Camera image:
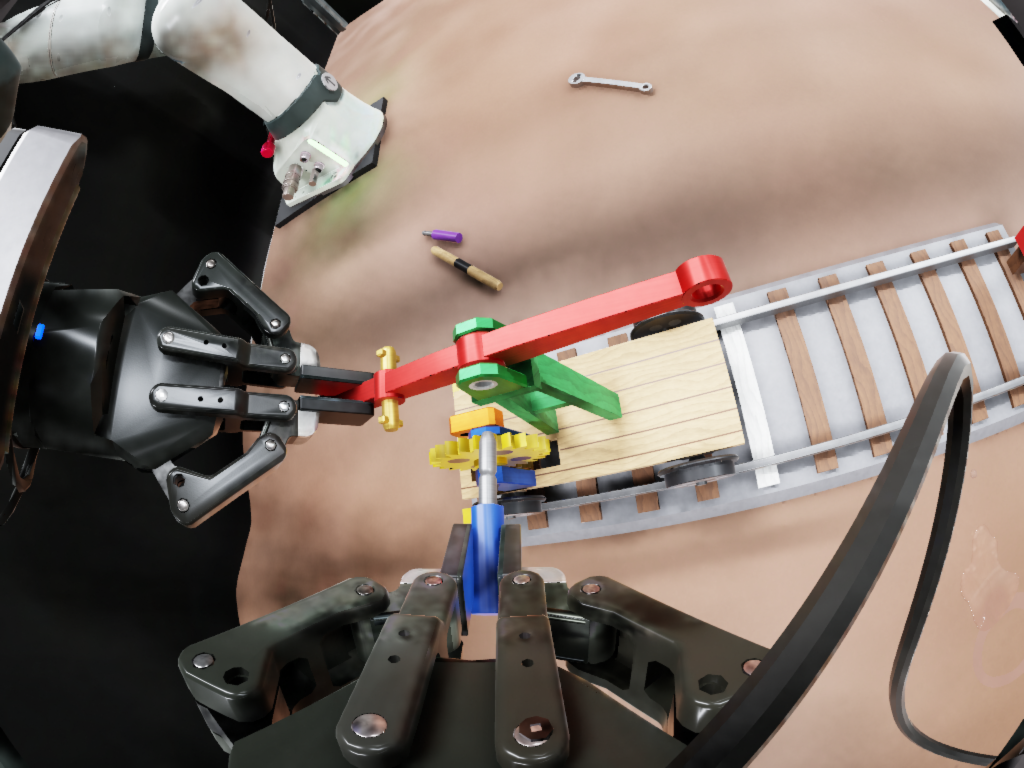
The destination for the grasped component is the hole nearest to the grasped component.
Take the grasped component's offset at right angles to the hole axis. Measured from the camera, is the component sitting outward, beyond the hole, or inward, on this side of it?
Outward
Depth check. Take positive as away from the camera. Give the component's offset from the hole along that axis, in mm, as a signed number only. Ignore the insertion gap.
+1.9
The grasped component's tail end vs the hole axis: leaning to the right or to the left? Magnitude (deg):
5° left
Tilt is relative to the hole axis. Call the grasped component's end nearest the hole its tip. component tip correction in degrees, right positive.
-5
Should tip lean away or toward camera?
toward
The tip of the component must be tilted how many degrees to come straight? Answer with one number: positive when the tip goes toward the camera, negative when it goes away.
+13°
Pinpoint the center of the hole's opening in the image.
(483,385)
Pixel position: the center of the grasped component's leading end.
(487,433)
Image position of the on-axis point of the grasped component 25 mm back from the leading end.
(487,492)
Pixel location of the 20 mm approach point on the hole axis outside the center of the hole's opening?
(487,431)
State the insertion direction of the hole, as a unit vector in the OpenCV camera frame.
[-0.11, -0.94, 0.33]
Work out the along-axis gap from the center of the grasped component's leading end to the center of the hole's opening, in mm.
20.2
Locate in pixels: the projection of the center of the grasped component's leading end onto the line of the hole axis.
(488,432)
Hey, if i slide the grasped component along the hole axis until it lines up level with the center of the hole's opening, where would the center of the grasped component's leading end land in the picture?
(482,386)
